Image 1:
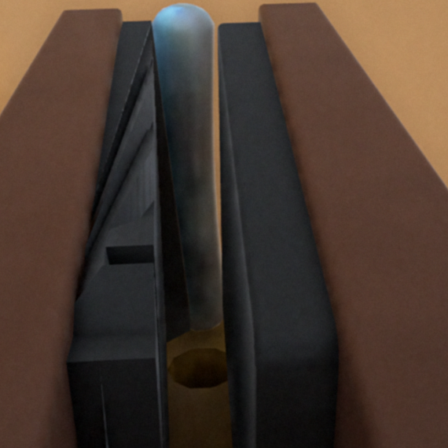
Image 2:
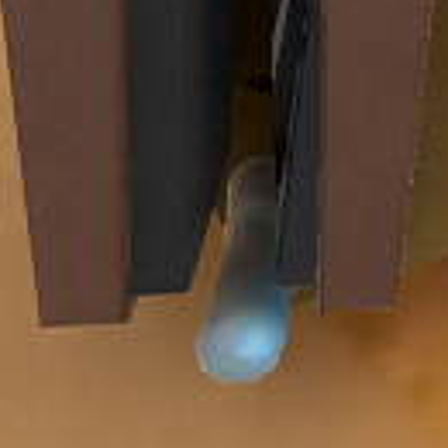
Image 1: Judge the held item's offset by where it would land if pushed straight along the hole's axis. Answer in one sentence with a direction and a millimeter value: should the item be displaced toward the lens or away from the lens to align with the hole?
It should be displaced 5.1 mm toward the lens.
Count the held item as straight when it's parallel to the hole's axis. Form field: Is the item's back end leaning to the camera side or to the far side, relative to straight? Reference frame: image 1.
The back end leans 4° to the camera side.
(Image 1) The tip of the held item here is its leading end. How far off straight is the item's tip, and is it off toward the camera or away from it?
4°, away from the camera
